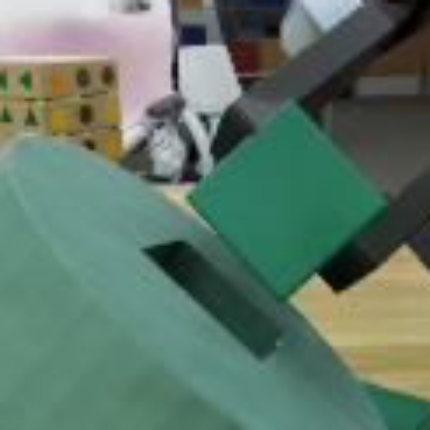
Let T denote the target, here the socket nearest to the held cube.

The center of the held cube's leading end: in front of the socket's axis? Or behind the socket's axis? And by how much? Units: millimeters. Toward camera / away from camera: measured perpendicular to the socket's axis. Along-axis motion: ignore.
Hard to tell from this view: somewhere between 3.0 mm in front and 9.0 mm behind. I'd look again from closer, or from another side.
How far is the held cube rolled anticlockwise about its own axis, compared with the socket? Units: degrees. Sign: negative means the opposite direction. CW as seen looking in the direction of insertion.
-1
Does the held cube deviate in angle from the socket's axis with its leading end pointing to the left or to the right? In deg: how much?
6° left
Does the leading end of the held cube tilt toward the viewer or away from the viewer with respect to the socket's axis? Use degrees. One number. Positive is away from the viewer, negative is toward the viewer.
-11
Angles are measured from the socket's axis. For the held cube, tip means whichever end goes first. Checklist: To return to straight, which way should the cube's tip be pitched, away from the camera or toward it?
The tip should be pitched 11° away from the camera.
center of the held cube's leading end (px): (236, 255)
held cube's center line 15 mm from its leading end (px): (294, 201)
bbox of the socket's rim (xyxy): [138, 239, 287, 365]
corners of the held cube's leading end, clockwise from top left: (181, 195), (198, 213), (282, 305), (281, 305)
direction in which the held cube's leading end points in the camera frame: [-0.74, 0.67, -0.01]
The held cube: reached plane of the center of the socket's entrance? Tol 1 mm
no
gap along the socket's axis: 7.4 mm
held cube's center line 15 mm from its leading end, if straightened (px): (289, 195)
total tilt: 12°
